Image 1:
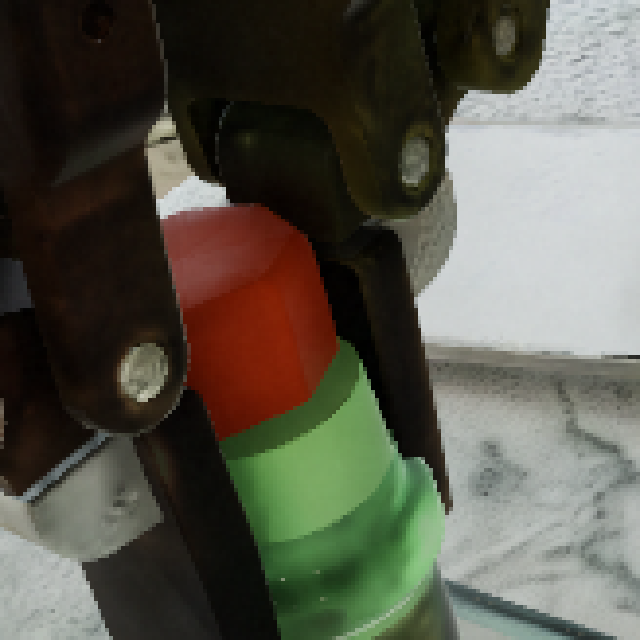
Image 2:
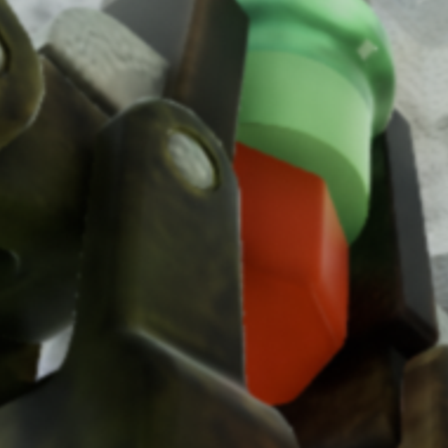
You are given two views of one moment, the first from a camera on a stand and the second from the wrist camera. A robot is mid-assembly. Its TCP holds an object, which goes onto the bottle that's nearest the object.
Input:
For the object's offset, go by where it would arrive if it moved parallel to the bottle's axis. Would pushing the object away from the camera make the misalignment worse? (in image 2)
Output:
Yes
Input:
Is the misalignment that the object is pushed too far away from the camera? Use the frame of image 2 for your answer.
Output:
Yes
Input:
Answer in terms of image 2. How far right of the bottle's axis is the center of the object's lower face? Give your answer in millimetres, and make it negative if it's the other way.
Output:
-2.8
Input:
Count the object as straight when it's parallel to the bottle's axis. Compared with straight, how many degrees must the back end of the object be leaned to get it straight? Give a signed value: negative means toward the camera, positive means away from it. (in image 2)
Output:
+4°
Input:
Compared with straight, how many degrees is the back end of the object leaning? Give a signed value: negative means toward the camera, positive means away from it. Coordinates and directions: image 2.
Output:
-4°
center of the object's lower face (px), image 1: (217, 373)
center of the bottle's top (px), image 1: (254, 390)
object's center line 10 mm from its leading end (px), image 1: (190, 288)
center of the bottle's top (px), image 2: (256, 207)
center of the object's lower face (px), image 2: (223, 238)
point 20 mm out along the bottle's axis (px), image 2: (240, 377)
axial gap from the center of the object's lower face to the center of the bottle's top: 1.5 mm
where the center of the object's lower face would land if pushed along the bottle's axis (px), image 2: (225, 227)
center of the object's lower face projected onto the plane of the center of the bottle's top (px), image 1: (221, 384)
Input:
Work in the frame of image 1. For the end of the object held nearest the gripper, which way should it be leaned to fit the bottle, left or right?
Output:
left
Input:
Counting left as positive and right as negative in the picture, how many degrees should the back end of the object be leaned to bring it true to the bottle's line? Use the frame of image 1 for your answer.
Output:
4°
